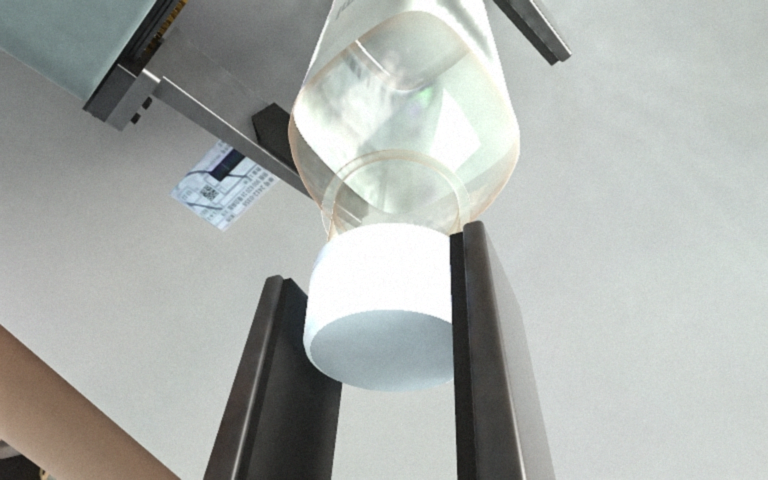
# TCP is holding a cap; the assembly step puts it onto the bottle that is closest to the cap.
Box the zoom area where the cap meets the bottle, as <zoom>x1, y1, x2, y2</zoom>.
<zoom>290, 180, 540, 430</zoom>
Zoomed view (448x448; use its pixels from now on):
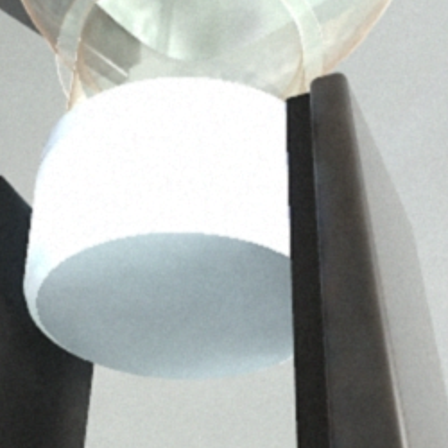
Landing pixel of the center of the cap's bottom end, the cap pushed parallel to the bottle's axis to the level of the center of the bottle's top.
[186, 155]
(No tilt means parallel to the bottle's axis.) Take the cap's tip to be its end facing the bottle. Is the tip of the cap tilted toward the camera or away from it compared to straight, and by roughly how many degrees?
Toward the camera, 10°
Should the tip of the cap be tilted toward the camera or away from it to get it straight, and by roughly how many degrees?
Away from the camera, 10°
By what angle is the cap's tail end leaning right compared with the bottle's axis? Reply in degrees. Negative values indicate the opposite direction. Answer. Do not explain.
+2
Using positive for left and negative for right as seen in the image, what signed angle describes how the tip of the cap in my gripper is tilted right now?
2°
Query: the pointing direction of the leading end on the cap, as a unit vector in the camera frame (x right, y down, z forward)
[0.03, -0.76, 0.65]
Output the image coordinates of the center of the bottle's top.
[184, 155]
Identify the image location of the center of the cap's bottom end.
[184, 173]
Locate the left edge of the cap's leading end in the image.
[40, 168]
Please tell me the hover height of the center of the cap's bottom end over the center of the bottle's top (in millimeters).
3
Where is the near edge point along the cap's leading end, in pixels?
[191, 76]
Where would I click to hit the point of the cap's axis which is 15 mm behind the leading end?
[182, 273]
